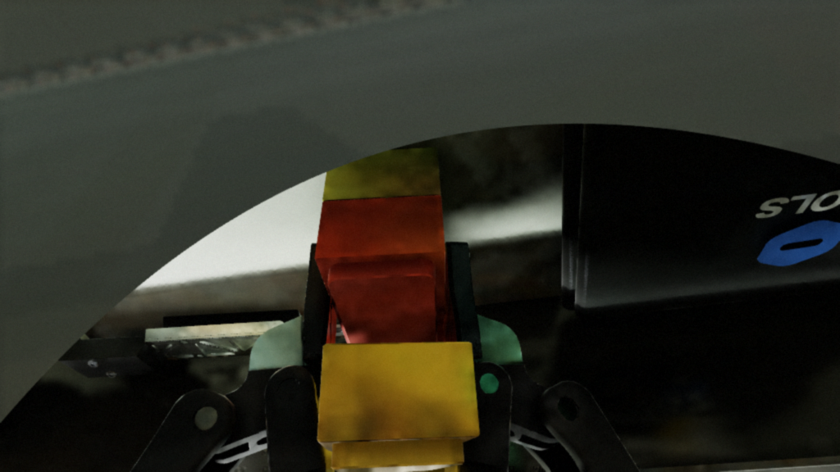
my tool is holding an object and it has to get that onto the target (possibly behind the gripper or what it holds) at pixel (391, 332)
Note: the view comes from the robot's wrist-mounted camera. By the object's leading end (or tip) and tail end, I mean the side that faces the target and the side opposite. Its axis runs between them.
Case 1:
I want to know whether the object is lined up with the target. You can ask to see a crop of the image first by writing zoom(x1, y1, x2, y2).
zoom(250, 162, 560, 472)
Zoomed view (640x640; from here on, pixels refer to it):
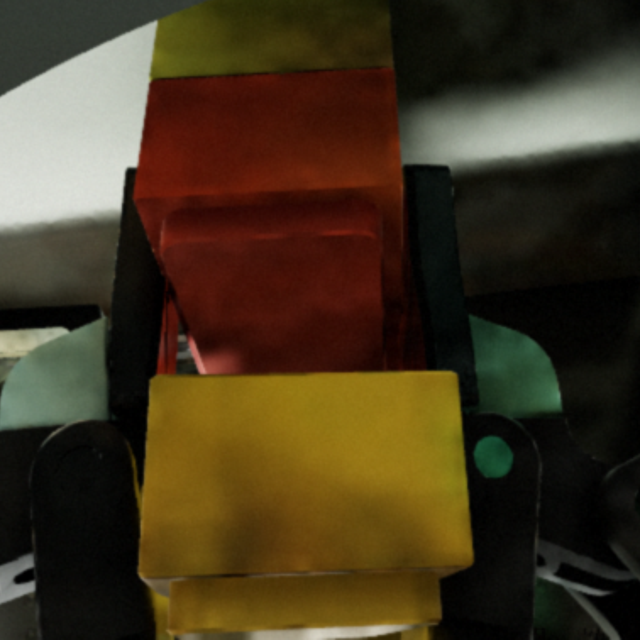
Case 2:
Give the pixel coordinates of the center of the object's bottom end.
[290, 435]
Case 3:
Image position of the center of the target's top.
[291, 351]
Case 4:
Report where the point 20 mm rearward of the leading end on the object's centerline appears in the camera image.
[292, 602]
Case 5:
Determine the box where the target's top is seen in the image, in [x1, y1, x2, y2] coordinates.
[151, 230, 390, 436]
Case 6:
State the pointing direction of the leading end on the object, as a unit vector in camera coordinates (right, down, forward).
[-0.04, -0.88, 0.47]
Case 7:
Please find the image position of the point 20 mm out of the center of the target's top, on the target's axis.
[290, 494]
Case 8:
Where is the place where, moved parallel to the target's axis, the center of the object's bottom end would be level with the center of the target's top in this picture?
[291, 352]
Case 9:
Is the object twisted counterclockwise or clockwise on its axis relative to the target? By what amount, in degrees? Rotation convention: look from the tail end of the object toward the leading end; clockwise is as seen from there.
Clockwise, 8 degrees
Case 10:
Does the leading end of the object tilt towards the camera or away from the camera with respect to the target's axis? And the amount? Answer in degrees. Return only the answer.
Towards, 10 degrees
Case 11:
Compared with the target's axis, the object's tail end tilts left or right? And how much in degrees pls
Right, 1 degree
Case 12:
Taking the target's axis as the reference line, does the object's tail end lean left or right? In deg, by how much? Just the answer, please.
Right, 1 degree
